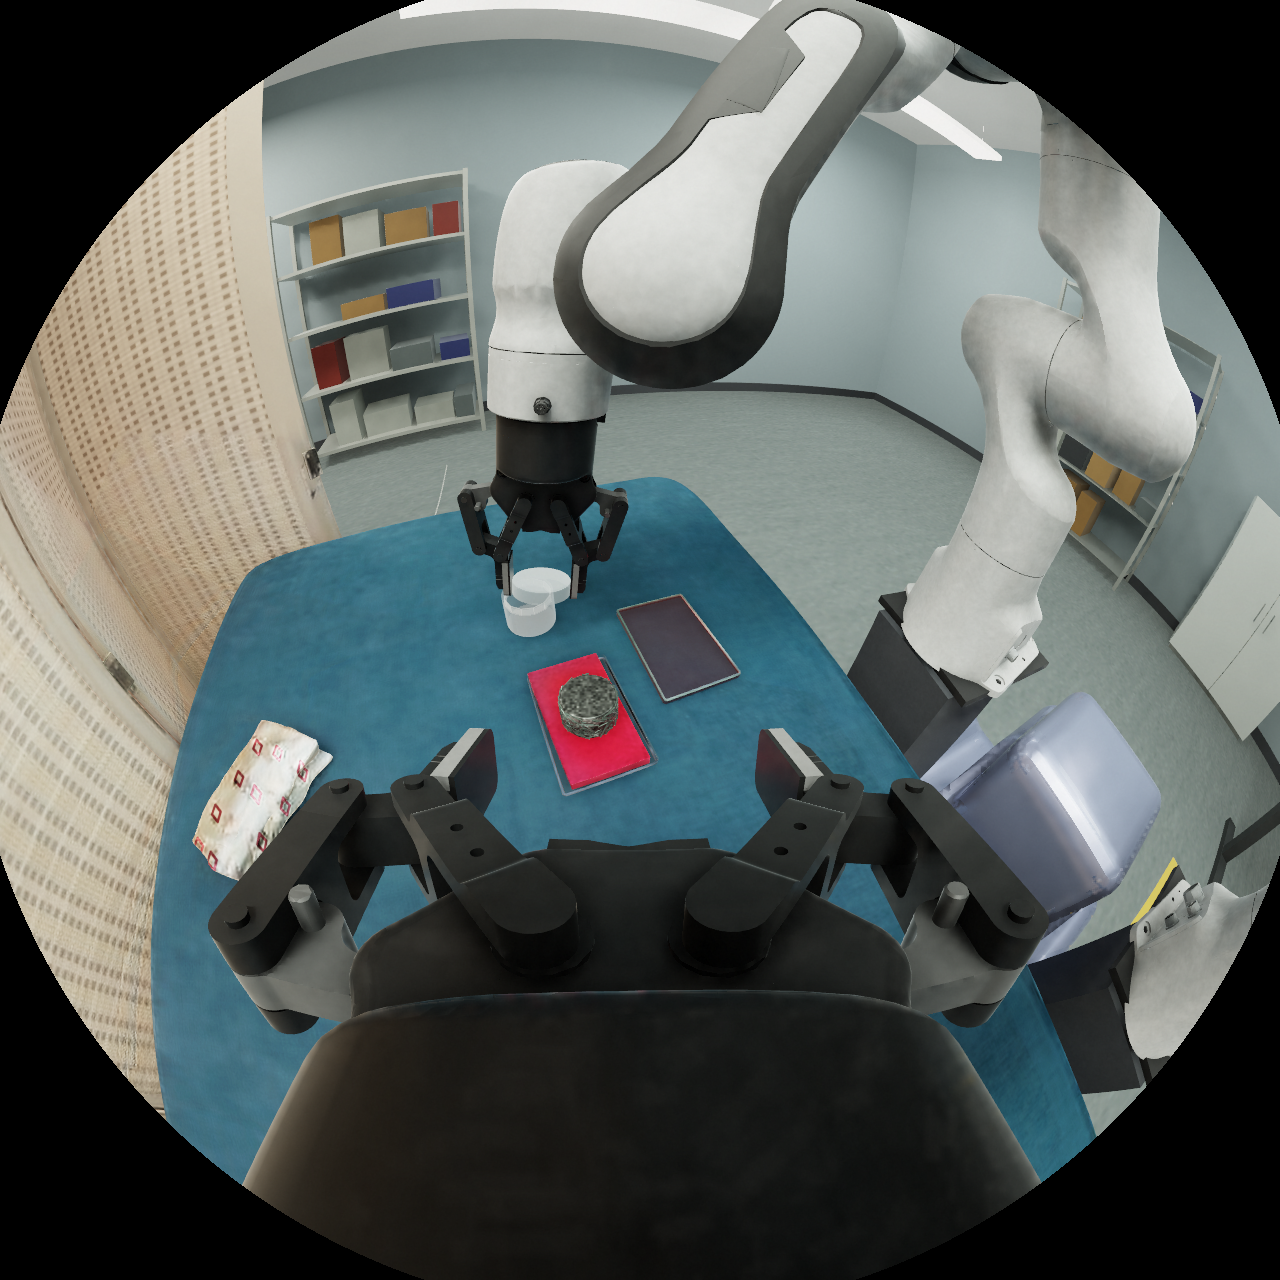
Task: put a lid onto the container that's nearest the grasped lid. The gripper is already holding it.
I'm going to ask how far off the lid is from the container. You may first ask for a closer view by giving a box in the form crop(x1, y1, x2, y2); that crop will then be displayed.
crop(480, 510, 640, 670)
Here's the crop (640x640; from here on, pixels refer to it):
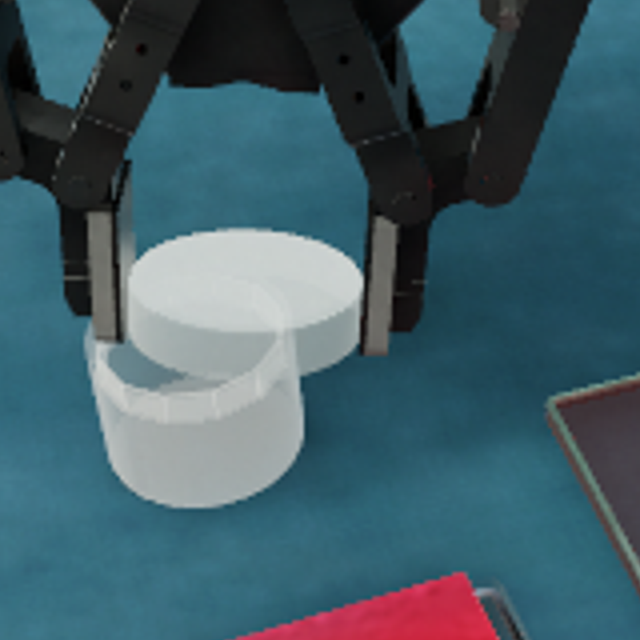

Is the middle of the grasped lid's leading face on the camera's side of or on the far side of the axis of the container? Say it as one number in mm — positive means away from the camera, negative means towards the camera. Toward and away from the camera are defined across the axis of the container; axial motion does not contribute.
-21.1

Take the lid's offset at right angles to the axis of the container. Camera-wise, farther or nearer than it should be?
Nearer

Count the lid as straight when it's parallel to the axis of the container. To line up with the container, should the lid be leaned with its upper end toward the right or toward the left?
Its upper end should be leaned toward the left.

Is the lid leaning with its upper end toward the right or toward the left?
Its upper end is leaning toward the right.

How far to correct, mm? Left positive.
13.5 mm

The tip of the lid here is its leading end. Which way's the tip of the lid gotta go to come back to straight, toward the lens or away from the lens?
Away

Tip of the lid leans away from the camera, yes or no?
No
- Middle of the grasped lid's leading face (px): [244, 324]
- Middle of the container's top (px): [189, 333]
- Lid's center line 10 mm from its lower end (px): [245, 285]
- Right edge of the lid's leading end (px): [360, 321]
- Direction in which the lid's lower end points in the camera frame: [-0.12, 0.84, 0.53]
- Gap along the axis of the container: 17.1 mm
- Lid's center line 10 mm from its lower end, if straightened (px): [240, 290]
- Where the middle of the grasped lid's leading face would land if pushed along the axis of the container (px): [252, 380]
